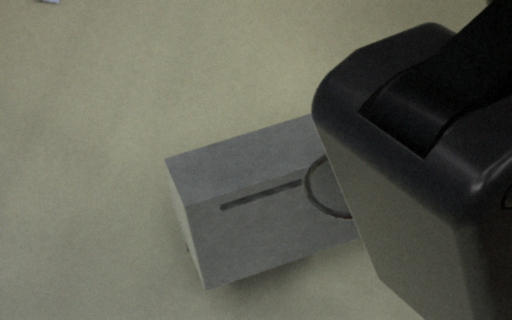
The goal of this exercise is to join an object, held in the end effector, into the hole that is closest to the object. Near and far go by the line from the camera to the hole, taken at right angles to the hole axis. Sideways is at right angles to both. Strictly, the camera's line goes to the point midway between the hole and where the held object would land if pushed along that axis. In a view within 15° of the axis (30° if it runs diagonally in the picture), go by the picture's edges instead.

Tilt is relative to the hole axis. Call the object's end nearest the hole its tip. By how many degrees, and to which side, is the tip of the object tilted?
18° to the left

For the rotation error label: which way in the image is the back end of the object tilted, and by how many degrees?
Right, 18°

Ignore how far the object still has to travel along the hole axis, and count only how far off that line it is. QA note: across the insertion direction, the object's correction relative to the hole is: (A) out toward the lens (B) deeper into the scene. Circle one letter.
B

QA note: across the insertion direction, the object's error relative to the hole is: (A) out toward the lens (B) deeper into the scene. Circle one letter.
A

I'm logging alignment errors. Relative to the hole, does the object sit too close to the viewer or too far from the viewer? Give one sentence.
It sits too close to the viewer.

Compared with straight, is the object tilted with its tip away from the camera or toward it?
It's tilted with its tip toward the camera.

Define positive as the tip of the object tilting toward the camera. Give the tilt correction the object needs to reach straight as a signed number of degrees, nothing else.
-18

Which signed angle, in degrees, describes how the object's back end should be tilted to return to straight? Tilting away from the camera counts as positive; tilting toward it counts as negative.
-18°

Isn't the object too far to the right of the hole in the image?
Yes
